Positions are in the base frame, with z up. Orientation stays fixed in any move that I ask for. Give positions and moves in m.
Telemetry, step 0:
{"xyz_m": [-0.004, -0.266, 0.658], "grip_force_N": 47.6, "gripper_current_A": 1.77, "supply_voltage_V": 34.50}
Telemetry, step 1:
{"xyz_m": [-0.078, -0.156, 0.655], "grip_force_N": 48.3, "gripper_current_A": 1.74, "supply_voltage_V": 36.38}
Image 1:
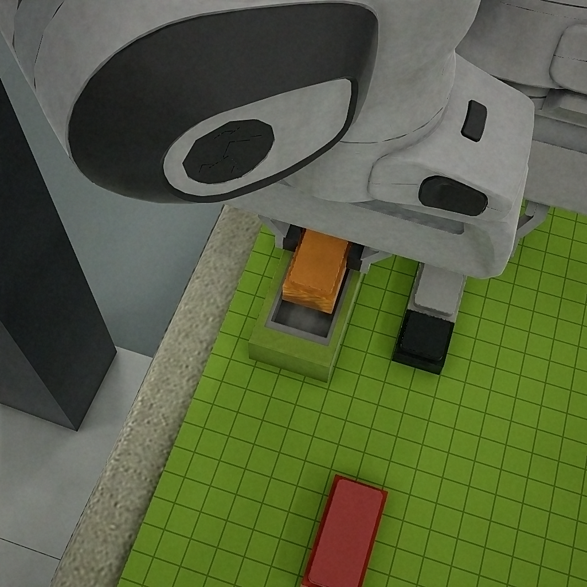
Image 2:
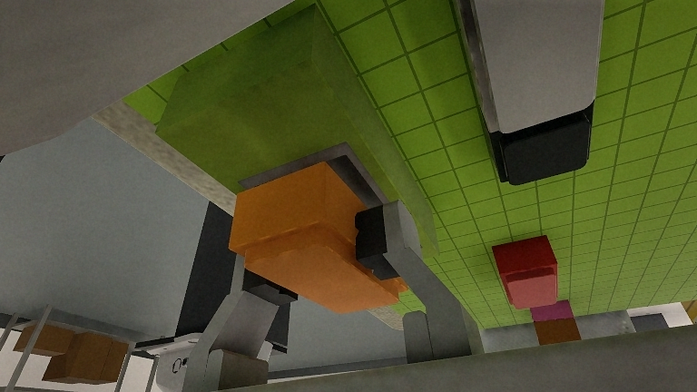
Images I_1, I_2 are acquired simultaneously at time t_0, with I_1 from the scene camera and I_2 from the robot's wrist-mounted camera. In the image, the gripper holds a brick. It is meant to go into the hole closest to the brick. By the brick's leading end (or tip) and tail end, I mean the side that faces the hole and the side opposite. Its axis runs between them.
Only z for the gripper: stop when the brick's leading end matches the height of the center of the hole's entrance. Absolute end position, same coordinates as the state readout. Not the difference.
[-0.078, -0.156, 0.647]

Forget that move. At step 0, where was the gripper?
[-0.004, -0.266, 0.658]

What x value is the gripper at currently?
-0.078 m
